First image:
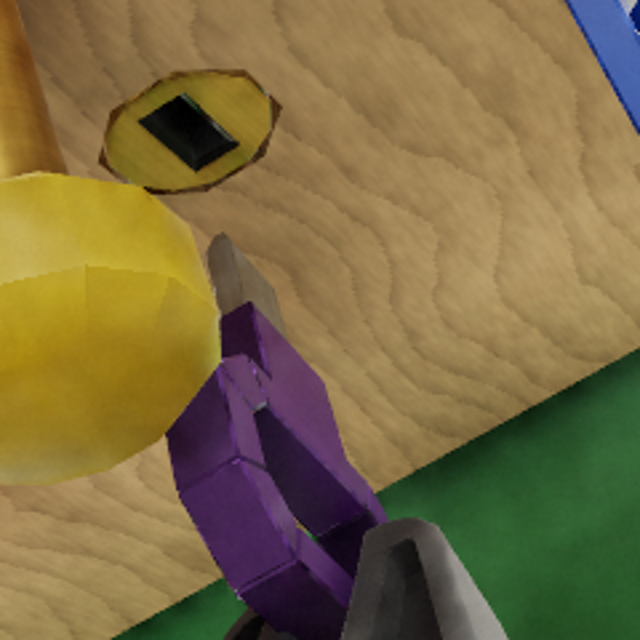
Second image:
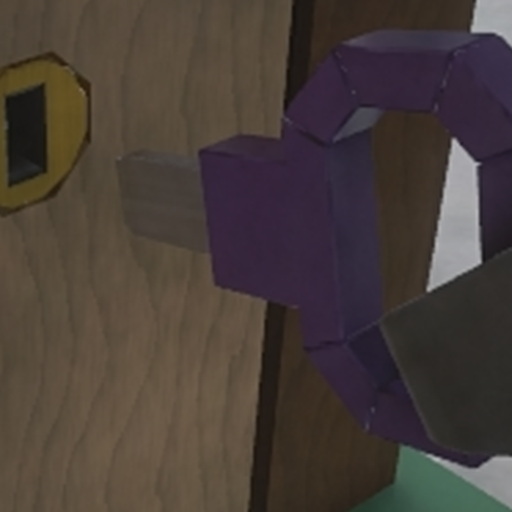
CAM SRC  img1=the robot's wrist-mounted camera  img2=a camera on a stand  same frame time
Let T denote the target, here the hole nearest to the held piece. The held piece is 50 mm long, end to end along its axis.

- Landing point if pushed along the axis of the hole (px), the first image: (191, 131)
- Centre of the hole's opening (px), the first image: (189, 134)
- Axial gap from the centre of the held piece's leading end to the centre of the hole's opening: 17.1 mm

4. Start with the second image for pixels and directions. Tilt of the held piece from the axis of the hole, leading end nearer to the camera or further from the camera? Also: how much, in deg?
Further, 8.9 degrees

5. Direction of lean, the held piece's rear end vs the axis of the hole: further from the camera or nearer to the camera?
Nearer
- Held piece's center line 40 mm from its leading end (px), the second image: (447, 253)
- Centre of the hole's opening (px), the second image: (25, 135)
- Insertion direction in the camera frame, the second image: [-0.57, -0.43, 0.70]
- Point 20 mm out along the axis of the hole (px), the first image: (242, 280)
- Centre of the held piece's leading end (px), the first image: (236, 256)
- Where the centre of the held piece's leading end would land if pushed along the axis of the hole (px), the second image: (28, 133)

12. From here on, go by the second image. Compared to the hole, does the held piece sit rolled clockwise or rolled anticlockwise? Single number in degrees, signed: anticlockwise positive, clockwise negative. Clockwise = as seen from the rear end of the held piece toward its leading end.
0.0
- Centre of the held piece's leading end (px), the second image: (123, 190)

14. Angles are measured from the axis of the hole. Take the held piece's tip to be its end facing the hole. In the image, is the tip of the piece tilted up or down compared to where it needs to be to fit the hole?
down

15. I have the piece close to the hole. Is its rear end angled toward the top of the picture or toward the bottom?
Top
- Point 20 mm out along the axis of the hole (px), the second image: (139, 202)
